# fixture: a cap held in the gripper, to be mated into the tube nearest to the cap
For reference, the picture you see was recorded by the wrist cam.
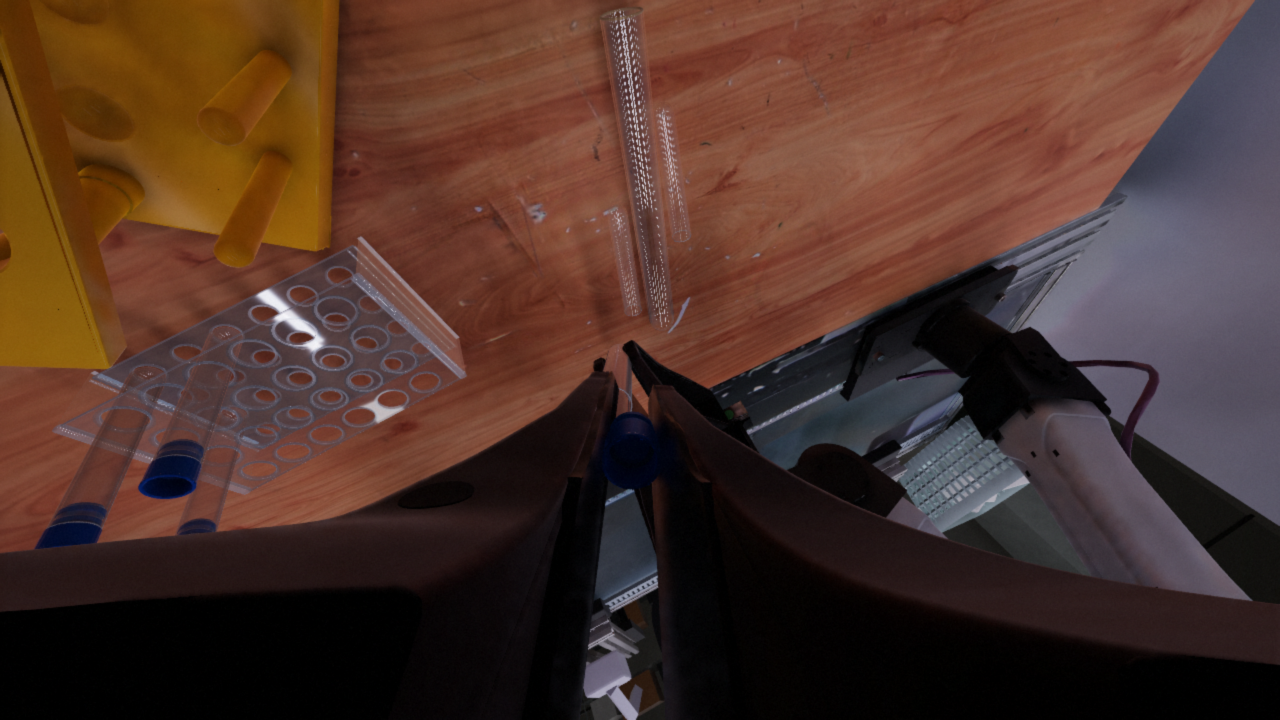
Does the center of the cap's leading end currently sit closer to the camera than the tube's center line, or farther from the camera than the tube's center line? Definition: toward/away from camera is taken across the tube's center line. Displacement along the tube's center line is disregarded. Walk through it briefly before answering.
Leading end at [631, 430], tube at [612, 405]
Gap along the axis ≈ 25.4 mm
Pushed straight in, it lands at [631, 397]
Its miss has a component of 9.1 px closer to the camera
Scale that way ≈ 3.07 px/mm
Offset = 9.1 / 3.07 = 3.0 mm
Answer: closer
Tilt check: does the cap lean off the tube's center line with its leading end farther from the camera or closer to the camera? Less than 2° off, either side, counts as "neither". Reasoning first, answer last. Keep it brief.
If it were straight, the cap would be seen about 23° from end-on
It's seen about 24° from end-on
Its rear end leans 24 - 23 = 1° farther from the camera, so its leading end points closer to the camera
Answer: neither
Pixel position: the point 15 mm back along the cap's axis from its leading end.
[631, 458]
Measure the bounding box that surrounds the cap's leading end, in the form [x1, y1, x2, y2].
[610, 409, 653, 450]
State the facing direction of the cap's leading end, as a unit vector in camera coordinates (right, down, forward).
[-0.02, -0.24, 0.97]
